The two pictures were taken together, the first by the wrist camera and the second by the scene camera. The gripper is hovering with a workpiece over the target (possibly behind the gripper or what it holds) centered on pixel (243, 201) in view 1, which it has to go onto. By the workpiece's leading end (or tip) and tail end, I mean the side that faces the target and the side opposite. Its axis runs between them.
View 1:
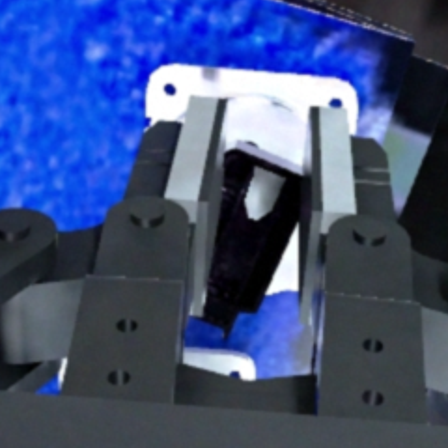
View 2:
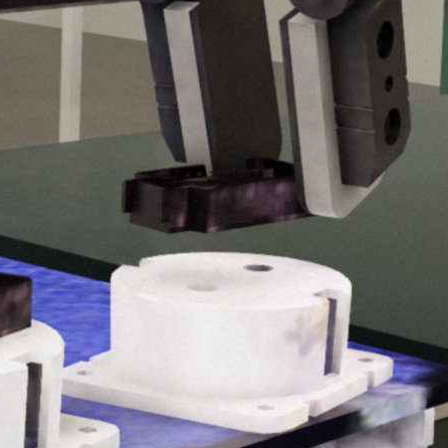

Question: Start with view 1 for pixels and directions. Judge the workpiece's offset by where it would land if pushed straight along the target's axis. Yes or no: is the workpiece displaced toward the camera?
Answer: No
